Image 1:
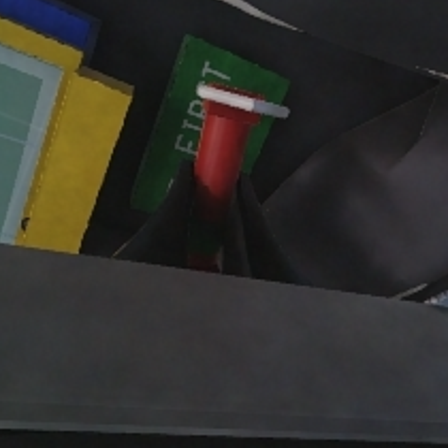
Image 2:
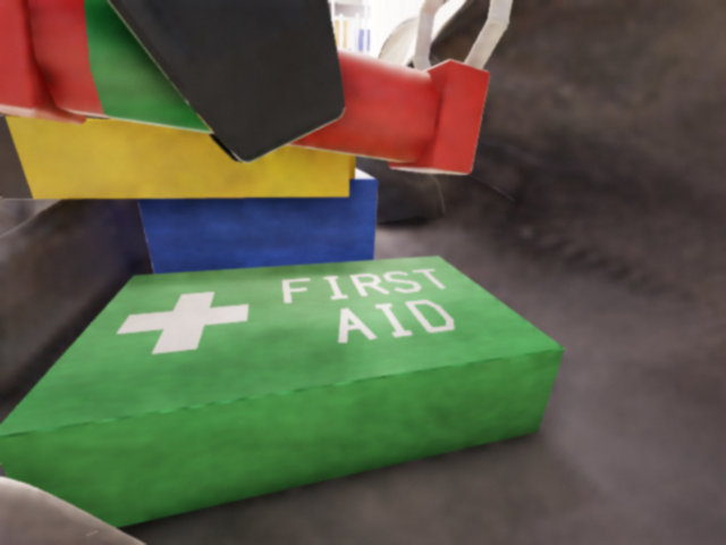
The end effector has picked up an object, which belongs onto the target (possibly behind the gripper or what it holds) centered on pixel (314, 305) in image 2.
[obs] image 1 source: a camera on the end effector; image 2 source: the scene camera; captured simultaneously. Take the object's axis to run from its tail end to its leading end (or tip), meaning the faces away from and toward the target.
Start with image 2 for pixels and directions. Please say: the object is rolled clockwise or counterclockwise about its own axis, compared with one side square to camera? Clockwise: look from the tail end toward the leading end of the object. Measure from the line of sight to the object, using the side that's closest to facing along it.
counterclockwise
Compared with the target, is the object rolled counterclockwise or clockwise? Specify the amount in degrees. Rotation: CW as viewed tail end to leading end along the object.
counterclockwise, 8 degrees
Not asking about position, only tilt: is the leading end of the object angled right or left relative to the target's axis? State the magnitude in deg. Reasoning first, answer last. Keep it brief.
Leading end at (269, 148)
10 mm back along its center line: (271, 96)
If it were straight, that would be at (265, 94)
The difference has a component of 5.5 px right
At about 5.22 px/mm, that's 5.5 / 5.22 = 1.1 mm
Its tail end leans asin(1.1 / 10) = 6° that way, so its leading end points left
Answer: left, 6 degrees
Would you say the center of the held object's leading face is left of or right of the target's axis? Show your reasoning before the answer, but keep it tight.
Leading end at (269, 148), target at (314, 305)
Gap along the axis ≈ 36.6 mm
Pushed straight on, it lands at (280, 304)
Its miss has a component of 34.2 px left
Scale that way ≈ 4.07 px/mm
Offset = 34.2 / 4.07 = 8.4 mm
Answer: left
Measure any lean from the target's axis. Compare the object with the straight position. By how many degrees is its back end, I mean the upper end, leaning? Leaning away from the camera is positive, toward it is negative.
+6°
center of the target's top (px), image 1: (209, 145)
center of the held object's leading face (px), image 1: (209, 184)
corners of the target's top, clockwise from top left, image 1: (189, 33), (292, 80), (224, 233), (129, 208)
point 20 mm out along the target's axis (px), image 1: (214, 158)
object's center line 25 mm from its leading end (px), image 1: (214, 200)
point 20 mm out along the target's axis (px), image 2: (312, 228)
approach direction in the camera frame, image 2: [-0.03, 0.92, 0.38]
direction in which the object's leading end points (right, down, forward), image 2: [-0.11, 0.96, 0.26]
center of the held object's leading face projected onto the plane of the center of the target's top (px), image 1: (200, 158)
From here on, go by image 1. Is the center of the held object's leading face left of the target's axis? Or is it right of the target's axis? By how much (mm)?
left, 7.2 mm
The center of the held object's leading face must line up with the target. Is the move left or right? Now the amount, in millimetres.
right, 7.2 mm
